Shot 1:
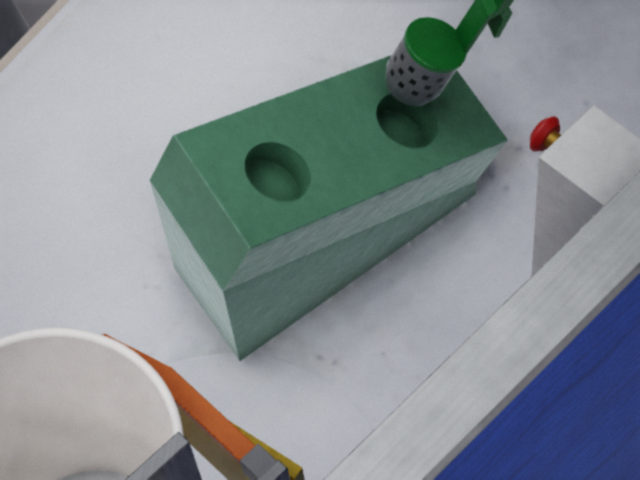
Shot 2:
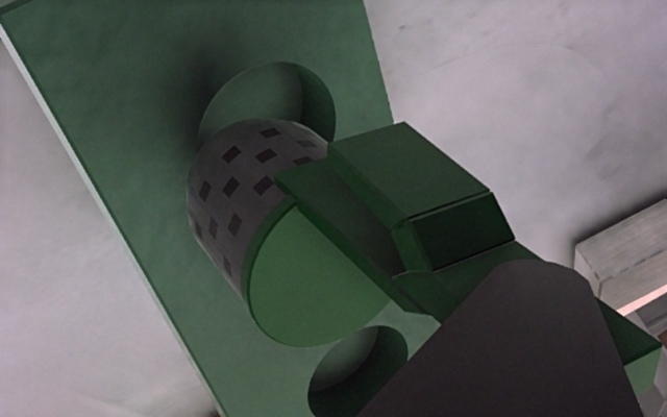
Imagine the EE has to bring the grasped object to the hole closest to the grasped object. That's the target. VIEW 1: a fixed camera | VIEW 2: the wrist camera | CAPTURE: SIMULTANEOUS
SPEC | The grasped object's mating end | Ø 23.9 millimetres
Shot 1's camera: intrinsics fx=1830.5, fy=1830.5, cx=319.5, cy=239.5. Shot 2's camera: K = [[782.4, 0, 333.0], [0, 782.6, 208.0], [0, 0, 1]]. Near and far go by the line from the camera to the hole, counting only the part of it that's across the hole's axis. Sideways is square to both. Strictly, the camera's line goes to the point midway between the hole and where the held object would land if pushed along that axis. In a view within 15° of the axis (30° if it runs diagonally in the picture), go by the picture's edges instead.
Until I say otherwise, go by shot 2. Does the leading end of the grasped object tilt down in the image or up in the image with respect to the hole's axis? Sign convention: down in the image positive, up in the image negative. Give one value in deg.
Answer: -0.7
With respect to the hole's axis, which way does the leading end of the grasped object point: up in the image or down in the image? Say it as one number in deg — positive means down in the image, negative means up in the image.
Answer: -0.7
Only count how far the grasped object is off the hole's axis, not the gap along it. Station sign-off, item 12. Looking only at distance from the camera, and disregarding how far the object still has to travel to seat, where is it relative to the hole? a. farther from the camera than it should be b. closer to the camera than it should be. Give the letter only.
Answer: b
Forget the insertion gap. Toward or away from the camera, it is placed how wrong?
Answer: Too much toward the camera
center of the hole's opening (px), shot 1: (407, 120)
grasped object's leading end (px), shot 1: (408, 85)
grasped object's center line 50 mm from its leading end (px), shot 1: (460, 6)
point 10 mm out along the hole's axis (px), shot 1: (417, 105)
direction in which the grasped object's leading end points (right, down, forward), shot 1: [-0.34, 0.52, 0.78]
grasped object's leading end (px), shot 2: (247, 178)
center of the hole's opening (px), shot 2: (269, 136)
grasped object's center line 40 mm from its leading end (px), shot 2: (390, 320)
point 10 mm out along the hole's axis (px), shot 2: (297, 159)
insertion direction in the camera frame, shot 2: [-0.51, -0.44, 0.74]
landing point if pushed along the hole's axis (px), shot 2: (220, 152)
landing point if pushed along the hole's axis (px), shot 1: (398, 101)
